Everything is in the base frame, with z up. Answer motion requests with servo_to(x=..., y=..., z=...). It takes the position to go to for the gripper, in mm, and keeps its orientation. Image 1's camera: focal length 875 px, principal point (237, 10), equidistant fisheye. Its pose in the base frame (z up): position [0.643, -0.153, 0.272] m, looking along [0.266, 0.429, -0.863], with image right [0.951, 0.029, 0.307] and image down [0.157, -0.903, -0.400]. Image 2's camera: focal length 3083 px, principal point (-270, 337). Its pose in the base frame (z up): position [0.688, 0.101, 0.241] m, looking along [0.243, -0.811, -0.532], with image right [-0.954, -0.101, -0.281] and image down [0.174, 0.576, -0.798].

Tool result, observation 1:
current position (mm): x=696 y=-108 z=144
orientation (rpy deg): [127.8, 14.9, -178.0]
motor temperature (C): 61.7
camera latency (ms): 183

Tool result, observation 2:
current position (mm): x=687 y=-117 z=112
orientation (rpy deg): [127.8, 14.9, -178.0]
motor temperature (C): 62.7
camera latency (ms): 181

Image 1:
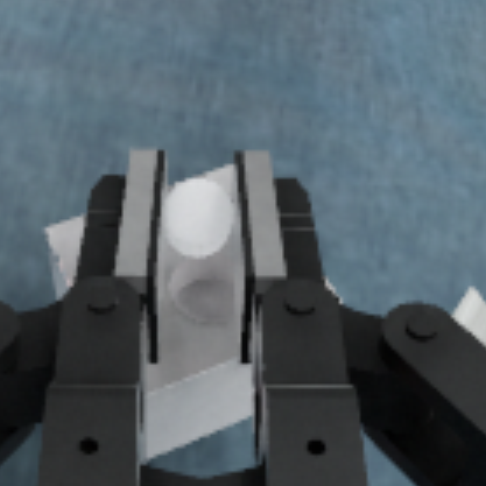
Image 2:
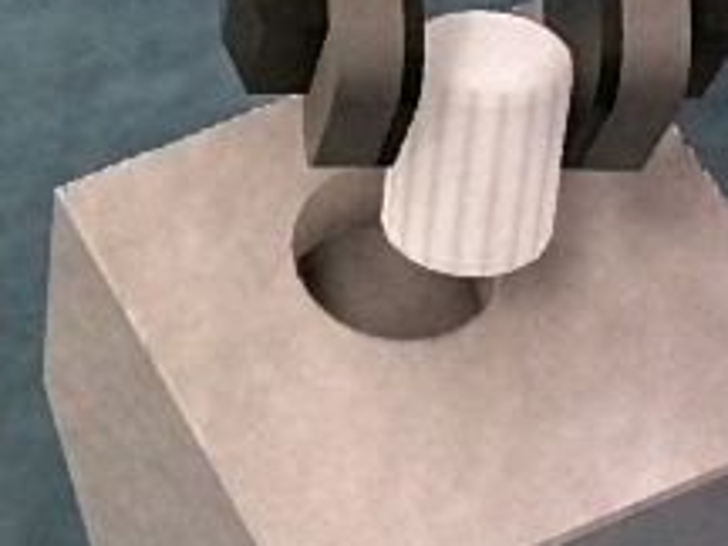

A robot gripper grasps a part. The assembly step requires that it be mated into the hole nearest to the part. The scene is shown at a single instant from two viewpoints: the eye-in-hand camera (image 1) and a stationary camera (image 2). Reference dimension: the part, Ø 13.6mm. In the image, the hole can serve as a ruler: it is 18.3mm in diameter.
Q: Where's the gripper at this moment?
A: x=687 y=-117 z=112
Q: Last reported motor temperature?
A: 62.7 C
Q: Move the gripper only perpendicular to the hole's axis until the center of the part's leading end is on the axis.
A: servo_to(x=690, y=-123, z=116)
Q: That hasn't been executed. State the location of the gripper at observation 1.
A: x=696 y=-108 z=144
